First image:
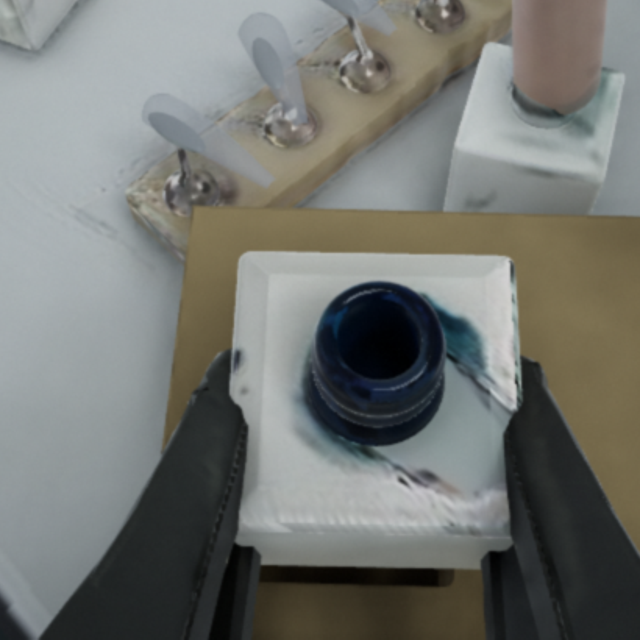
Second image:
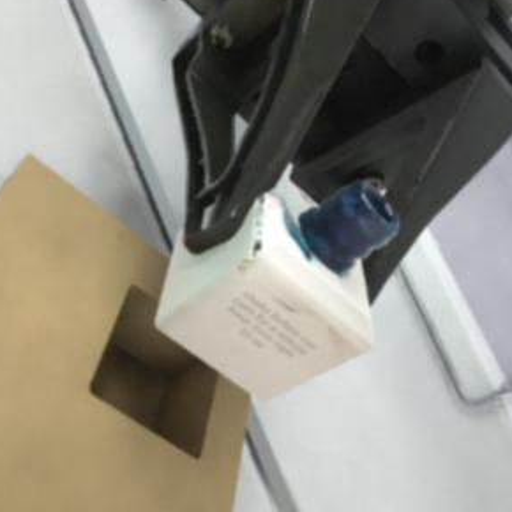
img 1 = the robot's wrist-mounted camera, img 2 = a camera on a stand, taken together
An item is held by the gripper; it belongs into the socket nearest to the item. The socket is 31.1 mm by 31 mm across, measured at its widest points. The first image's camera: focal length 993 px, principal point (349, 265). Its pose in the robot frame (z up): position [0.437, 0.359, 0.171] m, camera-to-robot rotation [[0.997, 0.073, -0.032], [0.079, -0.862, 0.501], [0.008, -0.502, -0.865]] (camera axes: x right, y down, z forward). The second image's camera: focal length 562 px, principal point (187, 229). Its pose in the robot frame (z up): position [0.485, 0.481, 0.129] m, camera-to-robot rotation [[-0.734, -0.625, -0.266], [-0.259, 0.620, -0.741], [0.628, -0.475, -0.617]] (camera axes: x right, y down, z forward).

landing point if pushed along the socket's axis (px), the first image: (366, 497)

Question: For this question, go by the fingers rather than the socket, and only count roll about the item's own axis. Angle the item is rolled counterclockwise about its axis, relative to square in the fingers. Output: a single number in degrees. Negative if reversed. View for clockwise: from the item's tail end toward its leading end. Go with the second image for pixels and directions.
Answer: 0
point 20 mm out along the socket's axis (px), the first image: (346, 426)
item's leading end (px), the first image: (370, 446)
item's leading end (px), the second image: (217, 314)

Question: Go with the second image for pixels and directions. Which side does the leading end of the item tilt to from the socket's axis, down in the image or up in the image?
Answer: down

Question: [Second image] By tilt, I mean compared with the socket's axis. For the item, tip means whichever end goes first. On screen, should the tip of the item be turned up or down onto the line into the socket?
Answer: up

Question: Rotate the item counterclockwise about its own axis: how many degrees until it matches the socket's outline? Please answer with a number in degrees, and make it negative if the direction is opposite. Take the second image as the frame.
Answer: 0

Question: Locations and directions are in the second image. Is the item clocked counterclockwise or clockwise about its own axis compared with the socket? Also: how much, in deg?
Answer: 0°

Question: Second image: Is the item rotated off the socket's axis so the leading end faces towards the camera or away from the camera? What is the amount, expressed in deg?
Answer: towards, 5°
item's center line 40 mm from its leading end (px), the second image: (374, 208)
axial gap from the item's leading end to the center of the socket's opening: 21.6 mm
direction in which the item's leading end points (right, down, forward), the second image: [-0.65, 0.54, 0.53]
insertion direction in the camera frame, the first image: [-0.01, 0.50, 0.86]
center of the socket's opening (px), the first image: (345, 475)
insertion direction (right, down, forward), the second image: [-0.63, 0.47, 0.62]
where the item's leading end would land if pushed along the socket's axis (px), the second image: (156, 349)
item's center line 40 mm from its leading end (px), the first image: (379, 340)
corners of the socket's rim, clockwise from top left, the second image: (131, 282), (223, 348), (199, 461), (87, 391)
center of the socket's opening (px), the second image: (163, 367)
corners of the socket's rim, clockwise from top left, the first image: (247, 376), (448, 381), (454, 587), (230, 581)
